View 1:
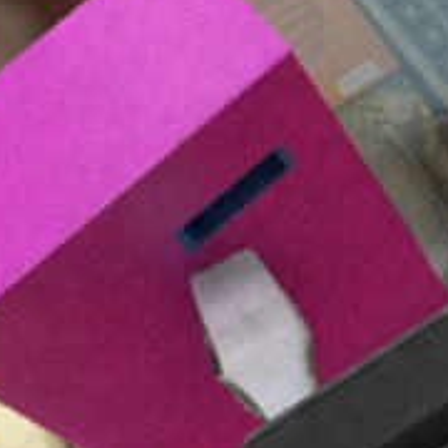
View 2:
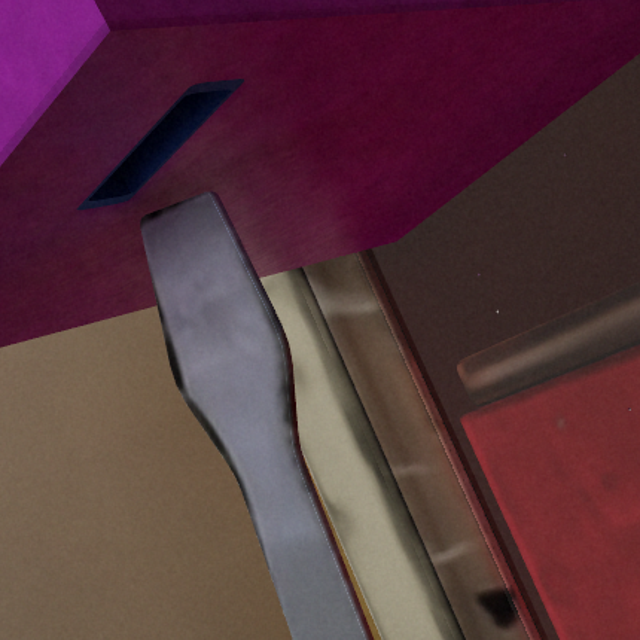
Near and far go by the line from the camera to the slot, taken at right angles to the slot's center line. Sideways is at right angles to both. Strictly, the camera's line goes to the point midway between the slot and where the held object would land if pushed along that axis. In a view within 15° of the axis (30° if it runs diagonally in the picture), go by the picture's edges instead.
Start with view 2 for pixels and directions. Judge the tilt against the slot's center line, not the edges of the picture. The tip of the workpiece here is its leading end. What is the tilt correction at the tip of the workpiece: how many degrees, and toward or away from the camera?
4.3° away from the camera
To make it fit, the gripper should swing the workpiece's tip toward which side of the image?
Left
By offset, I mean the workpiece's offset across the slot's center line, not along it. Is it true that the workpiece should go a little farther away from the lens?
No
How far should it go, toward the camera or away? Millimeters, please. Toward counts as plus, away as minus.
+9.9 mm
